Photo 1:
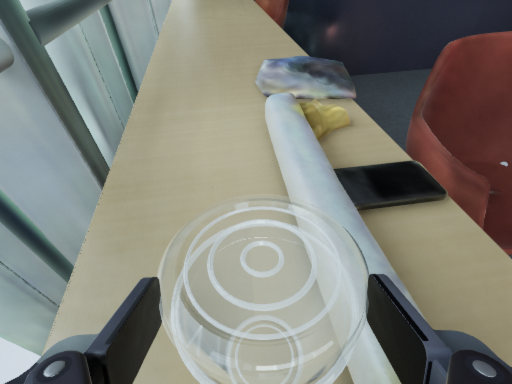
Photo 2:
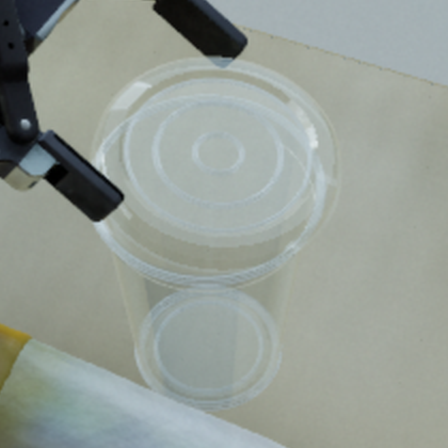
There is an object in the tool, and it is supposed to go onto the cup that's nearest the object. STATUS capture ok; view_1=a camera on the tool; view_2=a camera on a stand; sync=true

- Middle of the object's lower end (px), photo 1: (262, 268)
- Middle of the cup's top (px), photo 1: (264, 290)
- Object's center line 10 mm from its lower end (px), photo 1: (262, 255)
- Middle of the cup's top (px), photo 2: (206, 183)
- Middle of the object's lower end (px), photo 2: (216, 165)
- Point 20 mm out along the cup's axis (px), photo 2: (205, 151)
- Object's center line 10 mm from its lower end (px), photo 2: (219, 150)
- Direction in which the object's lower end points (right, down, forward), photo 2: [-0.11, 0.58, 0.80]
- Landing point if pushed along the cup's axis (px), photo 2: (216, 187)
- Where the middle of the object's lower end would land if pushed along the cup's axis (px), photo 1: (262, 282)
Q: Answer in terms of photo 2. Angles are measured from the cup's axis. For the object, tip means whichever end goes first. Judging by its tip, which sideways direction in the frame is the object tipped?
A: Left
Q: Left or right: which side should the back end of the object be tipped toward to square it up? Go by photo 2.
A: Left
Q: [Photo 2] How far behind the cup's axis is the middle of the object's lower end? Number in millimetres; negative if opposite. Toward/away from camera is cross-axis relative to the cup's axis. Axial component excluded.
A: -1.7
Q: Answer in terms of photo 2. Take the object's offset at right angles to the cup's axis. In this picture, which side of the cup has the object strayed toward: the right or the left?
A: It has strayed toward the right.
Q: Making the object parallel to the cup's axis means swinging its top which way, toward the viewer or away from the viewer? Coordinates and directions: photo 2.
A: Away
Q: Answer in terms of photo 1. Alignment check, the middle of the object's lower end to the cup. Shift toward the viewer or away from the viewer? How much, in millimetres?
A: Toward, 4.4 mm
